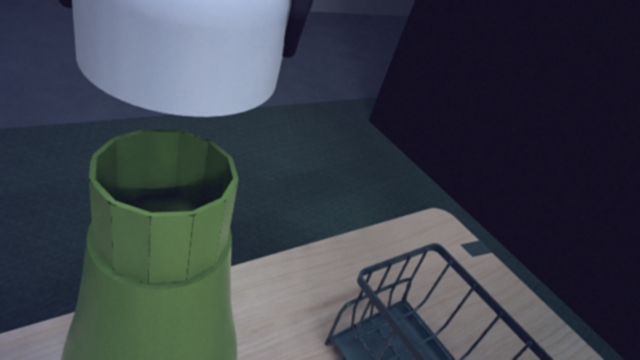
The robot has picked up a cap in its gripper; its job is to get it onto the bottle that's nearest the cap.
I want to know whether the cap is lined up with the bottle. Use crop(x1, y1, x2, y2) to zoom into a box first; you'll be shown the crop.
crop(0, 0, 300, 300)
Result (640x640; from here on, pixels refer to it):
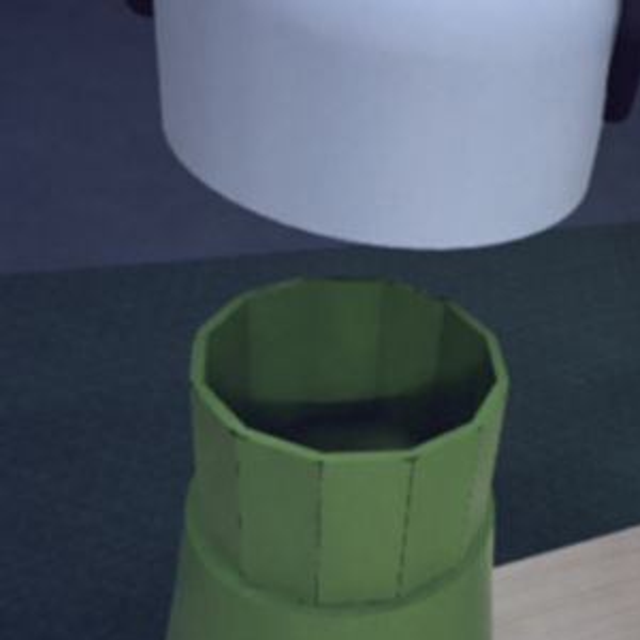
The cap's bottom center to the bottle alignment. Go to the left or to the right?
left
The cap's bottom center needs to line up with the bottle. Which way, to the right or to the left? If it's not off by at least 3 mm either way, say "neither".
neither
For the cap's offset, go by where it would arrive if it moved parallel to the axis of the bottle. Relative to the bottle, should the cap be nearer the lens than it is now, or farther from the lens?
Nearer
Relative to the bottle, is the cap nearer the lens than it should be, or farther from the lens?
Farther
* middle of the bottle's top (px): [356, 358]
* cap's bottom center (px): [390, 137]
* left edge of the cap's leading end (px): [166, 107]
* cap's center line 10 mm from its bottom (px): [397, 47]
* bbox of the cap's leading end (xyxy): [163, 50, 588, 249]
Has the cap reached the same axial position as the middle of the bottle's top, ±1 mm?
no
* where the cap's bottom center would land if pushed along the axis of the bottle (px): [375, 353]
